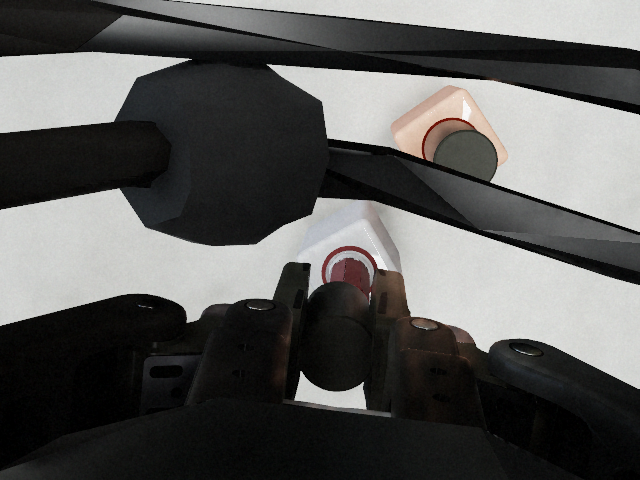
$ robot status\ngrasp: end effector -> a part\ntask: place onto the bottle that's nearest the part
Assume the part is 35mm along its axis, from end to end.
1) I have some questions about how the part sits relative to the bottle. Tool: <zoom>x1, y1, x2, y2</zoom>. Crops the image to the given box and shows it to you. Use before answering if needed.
<zoom>250, 220, 440, 410</zoom>
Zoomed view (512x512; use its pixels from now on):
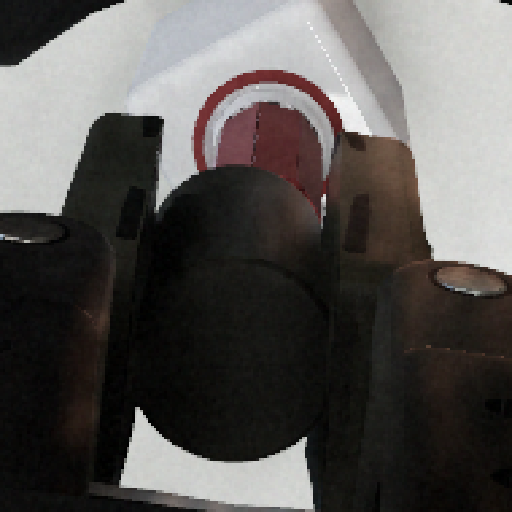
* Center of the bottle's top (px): (261, 227)
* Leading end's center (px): (235, 251)
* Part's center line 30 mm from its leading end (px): (233, 344)
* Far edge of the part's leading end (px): (226, 337)
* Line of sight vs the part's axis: 14°
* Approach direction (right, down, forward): [0.06, -0.22, 0.97]
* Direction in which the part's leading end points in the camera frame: [0.03, -0.15, 0.99]
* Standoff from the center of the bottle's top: 18.9 mm
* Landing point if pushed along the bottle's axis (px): (243, 193)

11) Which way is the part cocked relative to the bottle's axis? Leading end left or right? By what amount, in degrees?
Left, 2°

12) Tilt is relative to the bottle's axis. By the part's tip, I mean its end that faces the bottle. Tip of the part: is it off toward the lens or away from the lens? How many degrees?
Away from the lens, 4°

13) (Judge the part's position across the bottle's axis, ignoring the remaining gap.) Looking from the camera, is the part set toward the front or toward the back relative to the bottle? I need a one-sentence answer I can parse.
It is set toward the front.

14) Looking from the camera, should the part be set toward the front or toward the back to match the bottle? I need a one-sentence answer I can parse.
It should be set toward the back.
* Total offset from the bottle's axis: 4.0 mm
